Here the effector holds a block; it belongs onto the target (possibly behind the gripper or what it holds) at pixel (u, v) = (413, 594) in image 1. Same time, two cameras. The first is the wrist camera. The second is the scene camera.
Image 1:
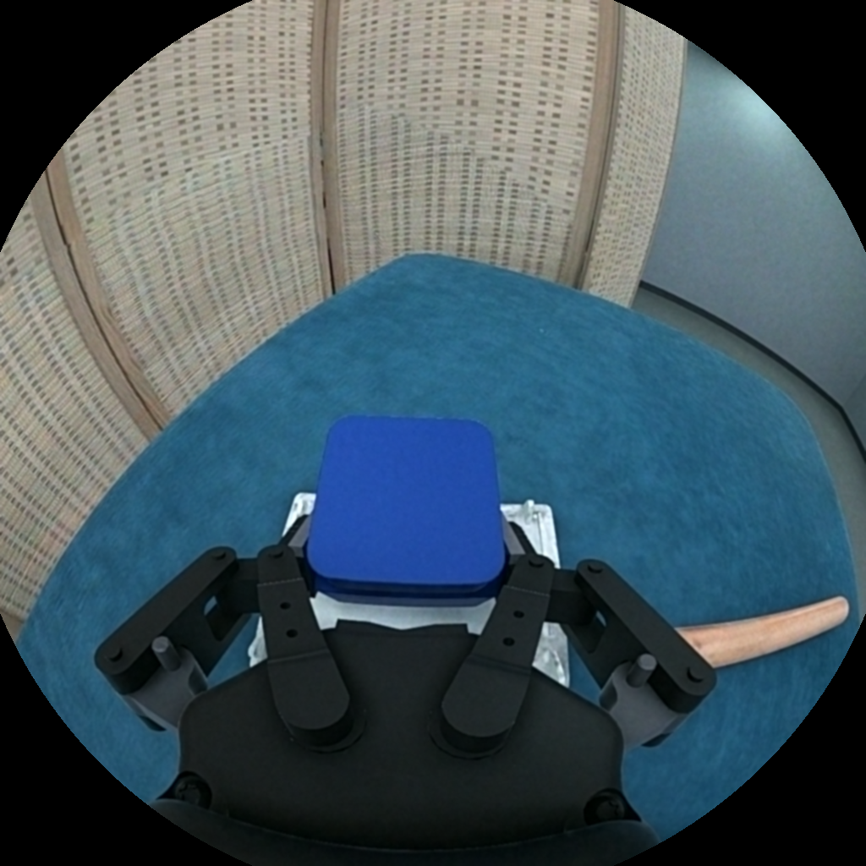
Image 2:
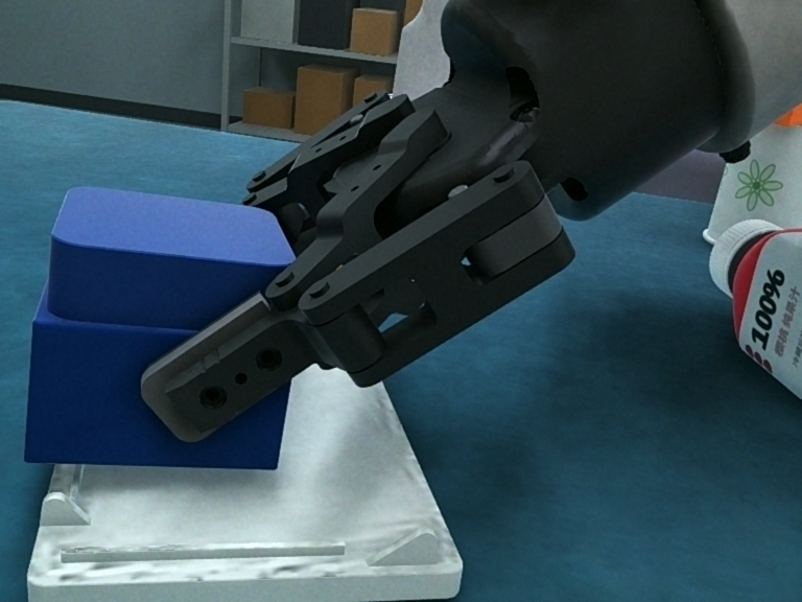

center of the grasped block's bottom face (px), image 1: [408, 540]
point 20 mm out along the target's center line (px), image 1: [412, 584]
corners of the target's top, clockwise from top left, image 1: [290, 490], [550, 503], [571, 691], [249, 671]
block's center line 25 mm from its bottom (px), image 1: [408, 523]
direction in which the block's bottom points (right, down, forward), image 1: [-0.06, 0.58, 0.81]
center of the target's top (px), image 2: [239, 423]
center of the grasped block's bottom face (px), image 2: [155, 410]
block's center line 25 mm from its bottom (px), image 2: [164, 331]
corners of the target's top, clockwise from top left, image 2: [89, 326], [359, 328], [467, 569], [16, 598]
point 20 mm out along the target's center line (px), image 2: [242, 364]
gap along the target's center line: 6.8 mm
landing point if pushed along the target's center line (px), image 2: [155, 430]
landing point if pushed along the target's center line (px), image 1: [409, 545]

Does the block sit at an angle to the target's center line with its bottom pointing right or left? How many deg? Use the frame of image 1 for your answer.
1° left

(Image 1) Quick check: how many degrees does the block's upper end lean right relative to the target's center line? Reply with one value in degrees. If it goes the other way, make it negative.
1

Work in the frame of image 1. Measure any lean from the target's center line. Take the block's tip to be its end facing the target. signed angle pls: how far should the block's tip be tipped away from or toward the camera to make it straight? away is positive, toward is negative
-5°

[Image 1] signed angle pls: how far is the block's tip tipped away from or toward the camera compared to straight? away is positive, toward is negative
+5°

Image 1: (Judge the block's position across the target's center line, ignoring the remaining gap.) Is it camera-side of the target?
No.

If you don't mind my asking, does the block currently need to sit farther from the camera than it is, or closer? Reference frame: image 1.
closer

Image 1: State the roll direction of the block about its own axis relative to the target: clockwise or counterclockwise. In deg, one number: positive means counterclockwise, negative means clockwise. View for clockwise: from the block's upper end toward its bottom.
2

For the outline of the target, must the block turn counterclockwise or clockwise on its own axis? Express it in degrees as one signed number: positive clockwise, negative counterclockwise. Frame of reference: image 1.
2
